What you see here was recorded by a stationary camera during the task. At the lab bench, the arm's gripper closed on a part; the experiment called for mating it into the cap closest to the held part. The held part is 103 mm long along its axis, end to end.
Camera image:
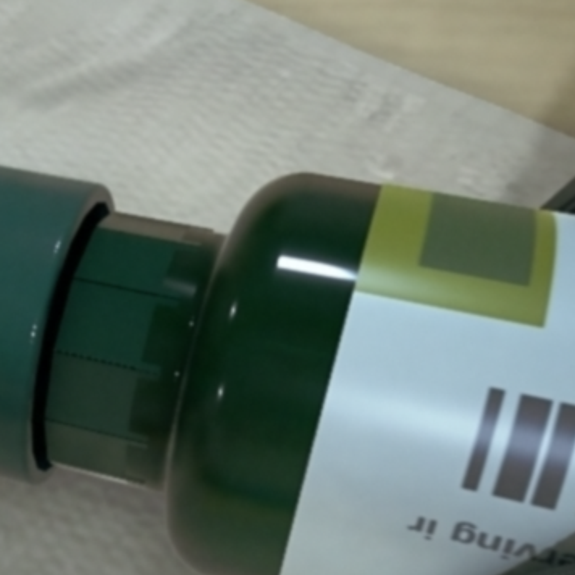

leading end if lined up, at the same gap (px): (83, 341)
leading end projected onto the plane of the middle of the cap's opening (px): (78, 340)
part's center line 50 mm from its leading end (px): (501, 433)

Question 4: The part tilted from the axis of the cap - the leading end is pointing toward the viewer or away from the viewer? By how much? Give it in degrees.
away, 1°
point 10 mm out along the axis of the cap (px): (152, 356)
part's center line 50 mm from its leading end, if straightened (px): (501, 431)
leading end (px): (86, 342)

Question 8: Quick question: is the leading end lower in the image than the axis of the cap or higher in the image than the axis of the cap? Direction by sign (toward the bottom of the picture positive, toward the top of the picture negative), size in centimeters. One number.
0.0
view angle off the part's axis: 78°
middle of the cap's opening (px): (75, 339)

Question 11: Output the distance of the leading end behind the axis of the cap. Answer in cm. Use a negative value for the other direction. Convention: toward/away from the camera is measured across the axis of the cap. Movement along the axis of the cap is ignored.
0.2

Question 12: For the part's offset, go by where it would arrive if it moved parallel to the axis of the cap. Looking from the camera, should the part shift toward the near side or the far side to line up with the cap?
Near side
